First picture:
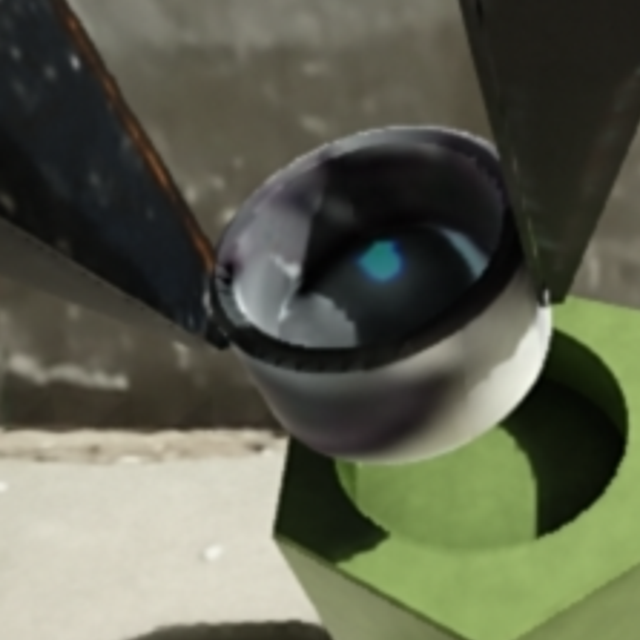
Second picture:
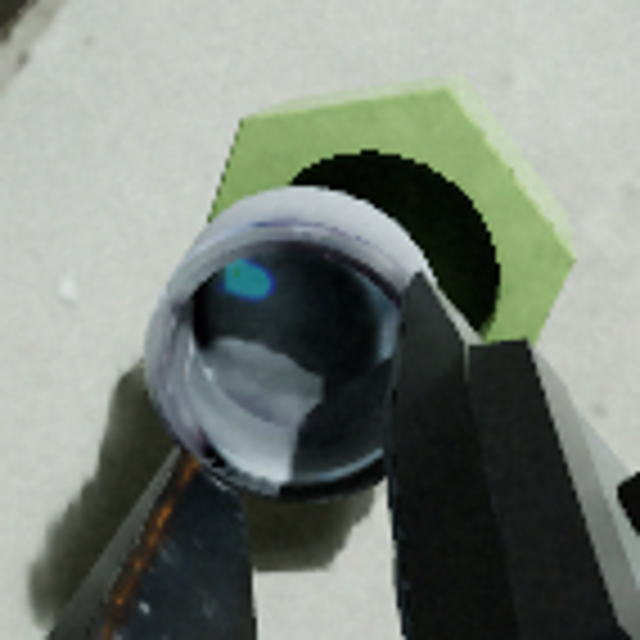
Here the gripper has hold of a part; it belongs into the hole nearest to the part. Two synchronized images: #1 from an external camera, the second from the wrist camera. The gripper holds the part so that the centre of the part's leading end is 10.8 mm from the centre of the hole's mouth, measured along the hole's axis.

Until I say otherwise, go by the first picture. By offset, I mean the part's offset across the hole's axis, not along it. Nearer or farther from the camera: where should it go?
nearer

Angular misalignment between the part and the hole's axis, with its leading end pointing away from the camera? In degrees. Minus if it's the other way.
7
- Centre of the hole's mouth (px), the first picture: (471, 418)
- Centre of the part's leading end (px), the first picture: (399, 336)
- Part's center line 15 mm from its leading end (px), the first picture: (357, 235)
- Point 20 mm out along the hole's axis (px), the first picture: (431, 276)
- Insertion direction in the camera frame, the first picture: [0.31, 0.76, 0.57]
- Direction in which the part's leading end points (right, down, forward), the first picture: [0.34, 0.67, 0.66]
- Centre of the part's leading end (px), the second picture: (307, 317)
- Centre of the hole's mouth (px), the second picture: (370, 283)
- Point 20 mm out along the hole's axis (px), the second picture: (343, 329)
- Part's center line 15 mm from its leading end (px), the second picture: (289, 374)
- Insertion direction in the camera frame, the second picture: [0.15, -0.32, 0.94]
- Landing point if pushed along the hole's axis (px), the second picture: (324, 293)
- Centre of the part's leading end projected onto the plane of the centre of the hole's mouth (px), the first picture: (423, 406)

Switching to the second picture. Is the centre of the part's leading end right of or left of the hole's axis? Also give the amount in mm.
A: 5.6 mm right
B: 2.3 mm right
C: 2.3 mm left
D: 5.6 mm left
D
